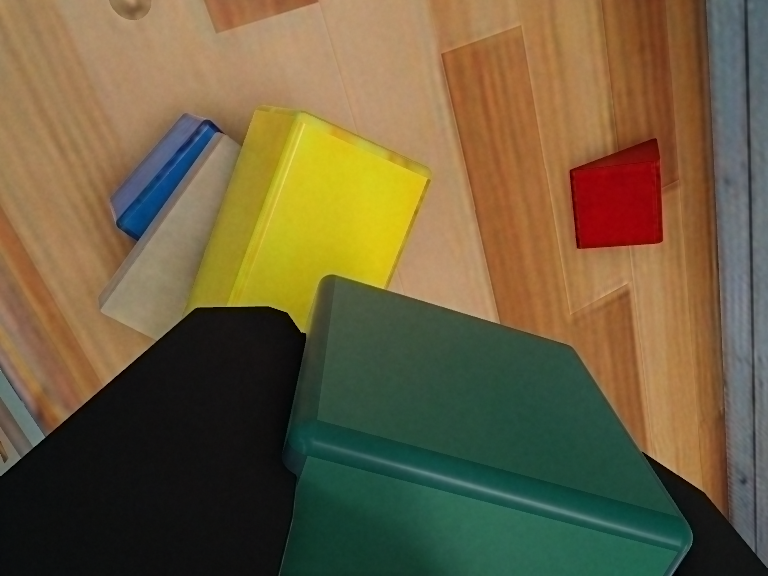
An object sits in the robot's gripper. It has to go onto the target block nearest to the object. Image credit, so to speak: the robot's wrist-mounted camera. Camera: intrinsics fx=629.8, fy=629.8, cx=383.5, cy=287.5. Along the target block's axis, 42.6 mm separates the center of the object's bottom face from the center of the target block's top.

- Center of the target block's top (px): (312, 303)
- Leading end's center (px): (409, 414)
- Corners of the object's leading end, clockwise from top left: (323, 266), (577, 343), (481, 536), (255, 479)
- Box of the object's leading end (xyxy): [255, 266, 577, 536]
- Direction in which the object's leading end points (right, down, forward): [-0.02, -0.37, 0.93]
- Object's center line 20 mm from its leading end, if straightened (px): (513, 515)
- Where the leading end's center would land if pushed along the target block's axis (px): (296, 303)

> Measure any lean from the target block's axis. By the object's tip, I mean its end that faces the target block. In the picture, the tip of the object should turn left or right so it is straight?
left

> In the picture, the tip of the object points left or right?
right

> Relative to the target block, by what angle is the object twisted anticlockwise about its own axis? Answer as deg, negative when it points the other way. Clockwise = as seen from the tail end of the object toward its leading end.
6.3

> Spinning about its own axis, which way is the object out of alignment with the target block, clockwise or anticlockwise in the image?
It's out anticlockwise.

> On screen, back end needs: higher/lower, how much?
Higher, 3.4°

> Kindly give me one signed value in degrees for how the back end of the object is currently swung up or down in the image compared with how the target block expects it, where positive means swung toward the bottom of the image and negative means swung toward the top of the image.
+3.4°

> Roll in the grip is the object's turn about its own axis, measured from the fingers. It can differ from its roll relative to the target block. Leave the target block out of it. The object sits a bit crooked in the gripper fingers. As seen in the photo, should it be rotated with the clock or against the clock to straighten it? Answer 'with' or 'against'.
with

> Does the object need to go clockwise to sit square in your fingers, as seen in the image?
Yes
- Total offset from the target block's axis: 3 mm
